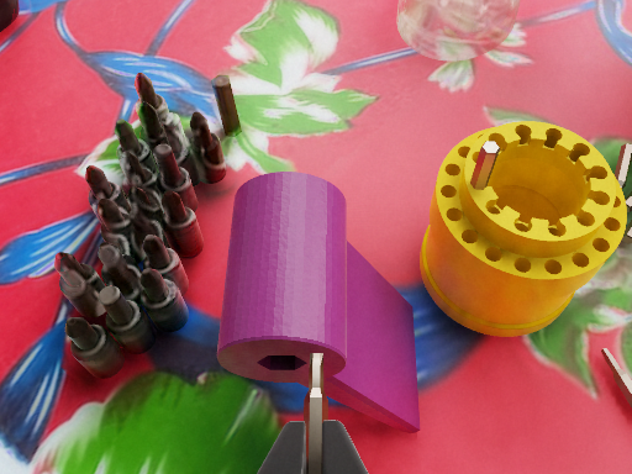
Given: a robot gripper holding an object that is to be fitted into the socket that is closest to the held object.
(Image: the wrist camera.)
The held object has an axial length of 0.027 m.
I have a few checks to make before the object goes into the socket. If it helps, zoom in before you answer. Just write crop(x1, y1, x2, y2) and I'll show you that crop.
crop(200, 264, 410, 474)
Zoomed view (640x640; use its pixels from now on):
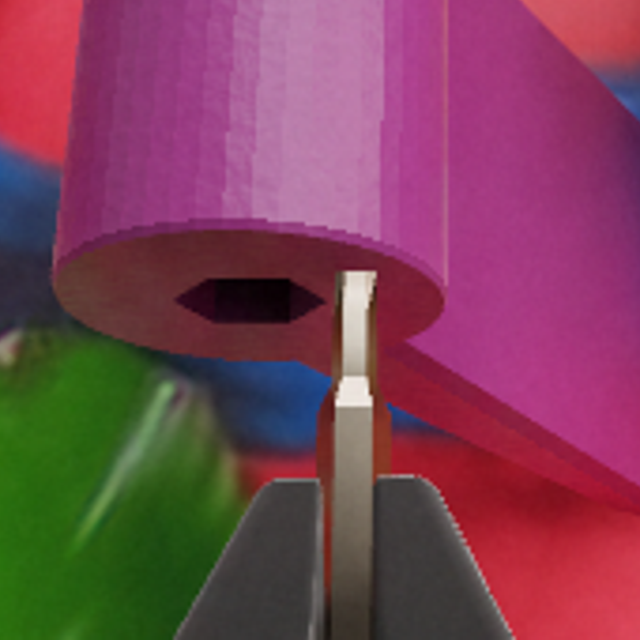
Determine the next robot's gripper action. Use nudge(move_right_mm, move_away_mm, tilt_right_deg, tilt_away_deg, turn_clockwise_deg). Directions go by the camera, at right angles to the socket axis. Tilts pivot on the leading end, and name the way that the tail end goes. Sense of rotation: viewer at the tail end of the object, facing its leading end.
nudge(-6.9, 7.8, -1, -1, 0)
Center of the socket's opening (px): (249, 301)
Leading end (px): (355, 272)
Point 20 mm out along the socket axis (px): (232, 613)
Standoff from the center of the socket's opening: 0.6 mm
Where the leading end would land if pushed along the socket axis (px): (356, 264)
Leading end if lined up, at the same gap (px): (249, 309)
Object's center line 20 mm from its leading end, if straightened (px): (347, 601)
